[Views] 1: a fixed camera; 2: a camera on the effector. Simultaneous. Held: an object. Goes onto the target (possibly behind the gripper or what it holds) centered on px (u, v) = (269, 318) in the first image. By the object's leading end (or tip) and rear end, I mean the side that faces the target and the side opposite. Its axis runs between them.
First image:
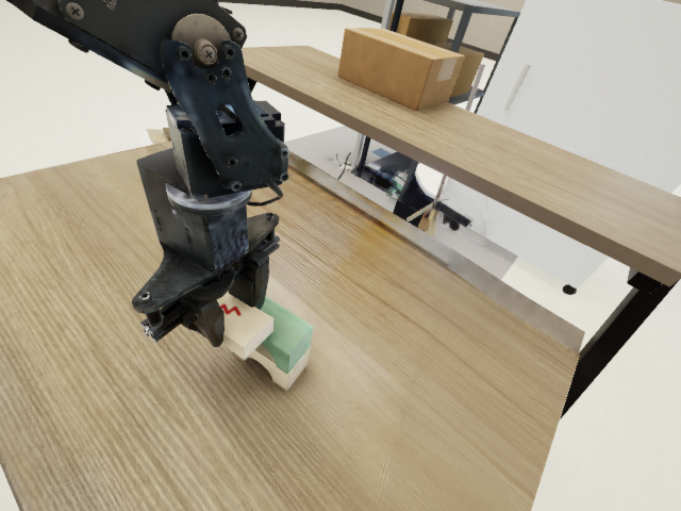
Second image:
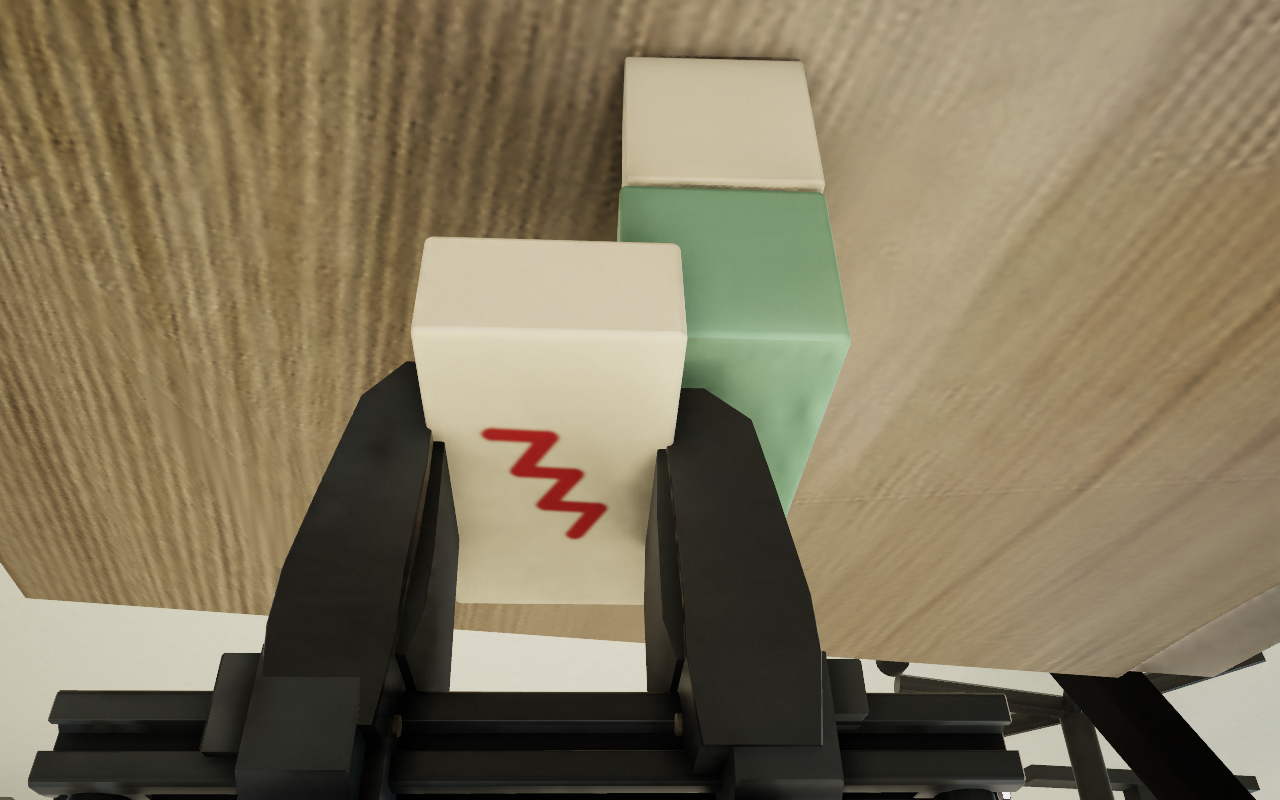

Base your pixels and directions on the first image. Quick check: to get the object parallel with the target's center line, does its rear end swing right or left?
Right

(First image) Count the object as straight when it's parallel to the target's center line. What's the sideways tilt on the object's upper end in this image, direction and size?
Left, 3°

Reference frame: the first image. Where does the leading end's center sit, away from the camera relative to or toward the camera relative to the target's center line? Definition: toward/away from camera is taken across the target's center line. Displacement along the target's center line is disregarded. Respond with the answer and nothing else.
Toward

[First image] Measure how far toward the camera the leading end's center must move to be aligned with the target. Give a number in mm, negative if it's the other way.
-4

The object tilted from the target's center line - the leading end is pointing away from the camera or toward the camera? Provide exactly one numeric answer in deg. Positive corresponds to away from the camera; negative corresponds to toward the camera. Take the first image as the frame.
-3

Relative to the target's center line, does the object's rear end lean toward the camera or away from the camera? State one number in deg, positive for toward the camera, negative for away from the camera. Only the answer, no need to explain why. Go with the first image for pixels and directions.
-3
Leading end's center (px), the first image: (228, 324)
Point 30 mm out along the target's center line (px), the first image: (270, 292)
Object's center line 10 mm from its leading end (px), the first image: (226, 315)
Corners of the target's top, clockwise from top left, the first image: (224, 310), (253, 287), (314, 325), (289, 355)
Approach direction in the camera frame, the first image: [-0.17, 0.73, 0.67]
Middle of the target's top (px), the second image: (710, 462)
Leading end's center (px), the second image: (556, 403)
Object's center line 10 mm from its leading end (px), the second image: (554, 463)
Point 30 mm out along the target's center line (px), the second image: (723, 649)
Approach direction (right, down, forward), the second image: [-0.02, -0.82, 0.58]
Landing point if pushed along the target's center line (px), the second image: (556, 388)
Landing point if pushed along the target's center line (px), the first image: (228, 326)

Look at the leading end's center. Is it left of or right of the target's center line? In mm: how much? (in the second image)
Left, 22 mm

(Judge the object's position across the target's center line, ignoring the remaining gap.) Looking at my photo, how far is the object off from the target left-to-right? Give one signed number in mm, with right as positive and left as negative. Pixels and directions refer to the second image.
-22 mm

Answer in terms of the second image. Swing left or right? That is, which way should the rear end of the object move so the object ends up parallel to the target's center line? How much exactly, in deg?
Left, 1°
